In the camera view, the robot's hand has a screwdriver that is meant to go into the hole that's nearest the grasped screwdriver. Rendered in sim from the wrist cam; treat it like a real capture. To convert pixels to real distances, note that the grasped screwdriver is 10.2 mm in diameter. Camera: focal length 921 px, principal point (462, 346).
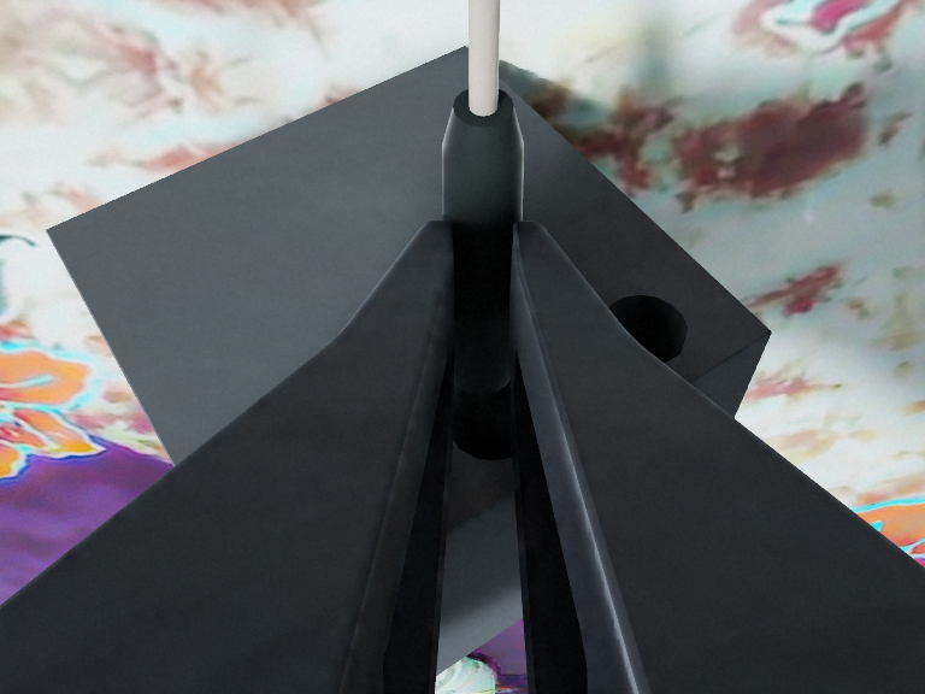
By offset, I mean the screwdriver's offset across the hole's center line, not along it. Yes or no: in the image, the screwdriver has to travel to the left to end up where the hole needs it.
No

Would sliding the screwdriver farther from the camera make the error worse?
Yes
